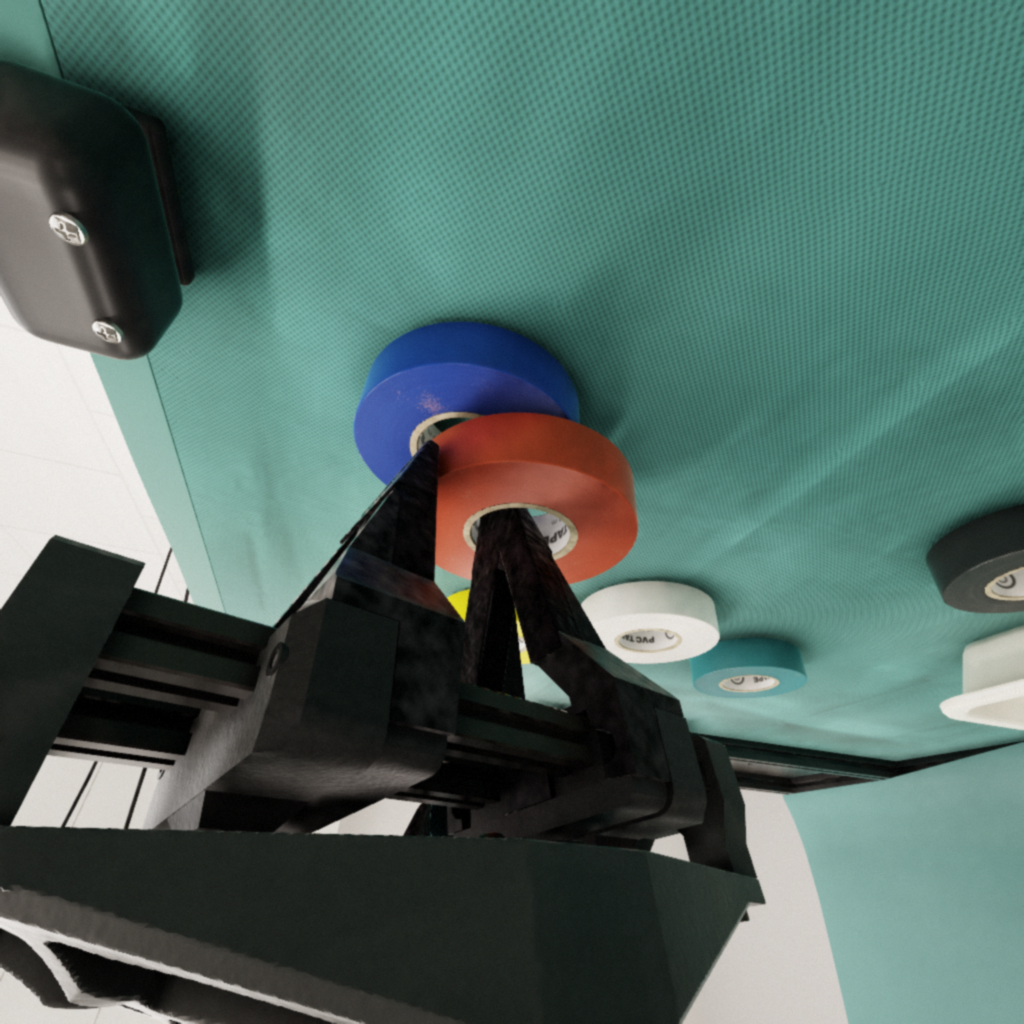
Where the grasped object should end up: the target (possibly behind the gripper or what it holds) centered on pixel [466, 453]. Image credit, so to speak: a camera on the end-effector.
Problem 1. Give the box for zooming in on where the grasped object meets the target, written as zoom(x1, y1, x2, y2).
zoom(270, 240, 800, 770)
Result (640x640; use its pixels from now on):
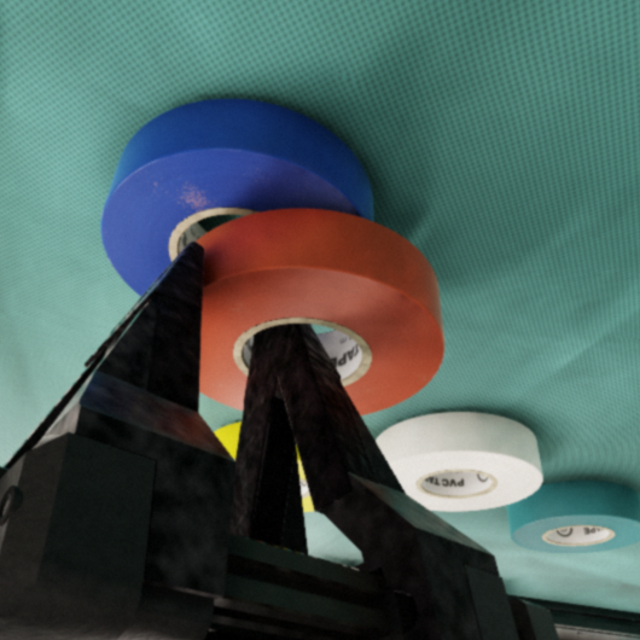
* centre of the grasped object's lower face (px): (304, 302)
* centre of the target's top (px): (237, 258)
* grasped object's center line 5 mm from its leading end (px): (304, 316)
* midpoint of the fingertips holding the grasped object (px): (225, 291)
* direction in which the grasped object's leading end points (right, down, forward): [0.05, -0.82, 0.57]
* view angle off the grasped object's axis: 53°
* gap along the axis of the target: 2 mm
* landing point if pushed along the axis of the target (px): (305, 296)

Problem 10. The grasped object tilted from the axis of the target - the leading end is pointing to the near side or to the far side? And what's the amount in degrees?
0°

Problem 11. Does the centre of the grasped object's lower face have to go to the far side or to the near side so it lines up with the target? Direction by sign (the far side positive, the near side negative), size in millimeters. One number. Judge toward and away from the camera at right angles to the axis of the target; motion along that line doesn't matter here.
-13

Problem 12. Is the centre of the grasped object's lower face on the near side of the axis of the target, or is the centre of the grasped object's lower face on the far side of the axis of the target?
far side

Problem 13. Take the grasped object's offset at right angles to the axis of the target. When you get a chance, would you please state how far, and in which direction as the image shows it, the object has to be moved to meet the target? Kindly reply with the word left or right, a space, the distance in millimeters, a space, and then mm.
left 20 mm

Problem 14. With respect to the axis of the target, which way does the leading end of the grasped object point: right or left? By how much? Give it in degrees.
left, 1°
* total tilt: 1°
